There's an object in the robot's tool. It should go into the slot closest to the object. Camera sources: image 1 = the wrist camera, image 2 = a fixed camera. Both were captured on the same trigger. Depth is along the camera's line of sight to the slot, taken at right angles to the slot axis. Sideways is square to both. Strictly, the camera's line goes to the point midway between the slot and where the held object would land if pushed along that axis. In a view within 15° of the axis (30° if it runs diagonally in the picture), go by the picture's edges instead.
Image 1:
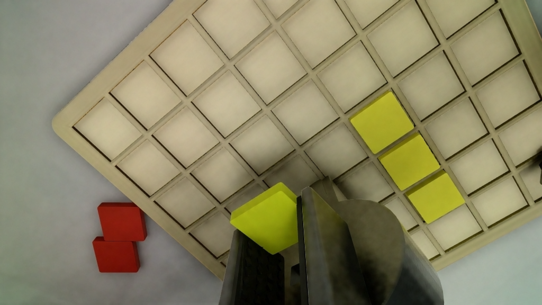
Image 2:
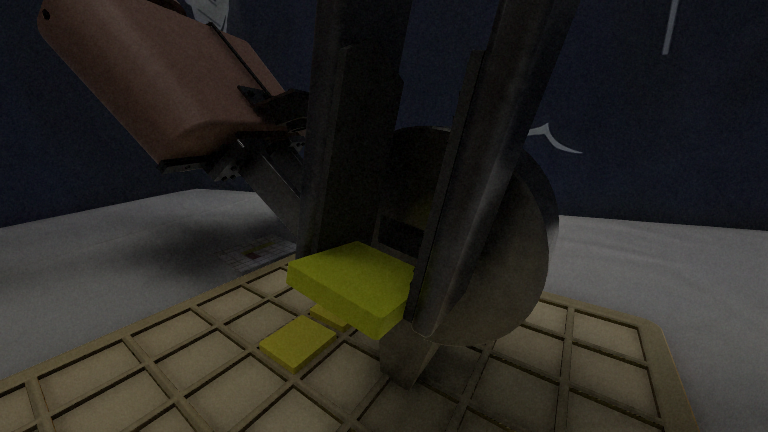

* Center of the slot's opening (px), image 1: (320, 262)
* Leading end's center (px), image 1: (296, 237)
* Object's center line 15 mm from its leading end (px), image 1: (272, 217)
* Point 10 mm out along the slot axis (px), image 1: (306, 247)
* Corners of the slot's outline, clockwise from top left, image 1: (291, 266), (351, 238), (354, 258), (289, 286)
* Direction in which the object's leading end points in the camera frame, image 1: [0.65, 0.63, 0.43]
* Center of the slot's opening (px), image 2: (418, 244)
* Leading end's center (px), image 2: (391, 264)
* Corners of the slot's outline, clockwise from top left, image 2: (381, 214), (468, 247), (460, 278), (377, 241)
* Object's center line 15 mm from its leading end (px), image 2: (358, 282)
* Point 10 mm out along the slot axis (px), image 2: (401, 255)
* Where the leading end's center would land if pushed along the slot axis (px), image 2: (419, 245)
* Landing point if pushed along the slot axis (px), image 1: (319, 262)
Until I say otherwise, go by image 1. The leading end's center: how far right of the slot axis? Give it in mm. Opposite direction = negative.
-0.2
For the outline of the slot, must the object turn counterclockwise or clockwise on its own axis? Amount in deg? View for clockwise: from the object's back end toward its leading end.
1° counterclockwise
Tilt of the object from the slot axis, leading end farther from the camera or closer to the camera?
Farther
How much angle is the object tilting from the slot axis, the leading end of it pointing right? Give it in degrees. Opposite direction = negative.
6
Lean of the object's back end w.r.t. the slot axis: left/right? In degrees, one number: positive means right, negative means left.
-6
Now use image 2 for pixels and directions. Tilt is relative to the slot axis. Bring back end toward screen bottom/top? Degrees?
Toward screen bottom, 4°
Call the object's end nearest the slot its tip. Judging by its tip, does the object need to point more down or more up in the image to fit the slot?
up
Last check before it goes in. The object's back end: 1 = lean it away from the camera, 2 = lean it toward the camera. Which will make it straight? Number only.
1
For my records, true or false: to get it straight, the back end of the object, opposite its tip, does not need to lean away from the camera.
False
